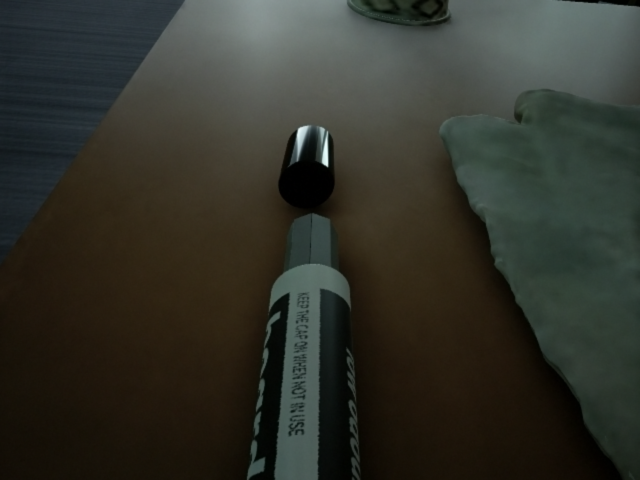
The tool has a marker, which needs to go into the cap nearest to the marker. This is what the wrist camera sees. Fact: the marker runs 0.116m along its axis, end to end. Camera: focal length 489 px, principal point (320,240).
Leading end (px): (312,234)
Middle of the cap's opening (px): (306,185)
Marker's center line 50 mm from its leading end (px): (307,381)
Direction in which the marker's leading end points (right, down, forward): [0.01, -0.57, 0.82]
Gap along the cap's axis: 21.0 mm
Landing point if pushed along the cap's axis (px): (315,191)
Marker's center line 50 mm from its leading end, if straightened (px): (300,395)
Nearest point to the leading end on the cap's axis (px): (301,228)

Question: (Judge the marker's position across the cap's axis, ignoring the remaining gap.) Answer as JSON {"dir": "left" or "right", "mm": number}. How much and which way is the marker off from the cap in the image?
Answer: {"dir": "right", "mm": 3.0}

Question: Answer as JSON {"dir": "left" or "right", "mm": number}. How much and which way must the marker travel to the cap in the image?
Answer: {"dir": "left", "mm": 3.0}

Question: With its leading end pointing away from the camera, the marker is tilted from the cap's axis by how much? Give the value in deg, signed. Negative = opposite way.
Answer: 5

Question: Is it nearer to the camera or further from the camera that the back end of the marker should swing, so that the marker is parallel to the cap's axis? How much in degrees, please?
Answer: Further, 5 degrees

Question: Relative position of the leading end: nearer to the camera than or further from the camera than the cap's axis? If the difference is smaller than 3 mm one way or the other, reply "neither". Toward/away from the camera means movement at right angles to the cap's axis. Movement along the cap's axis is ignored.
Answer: neither
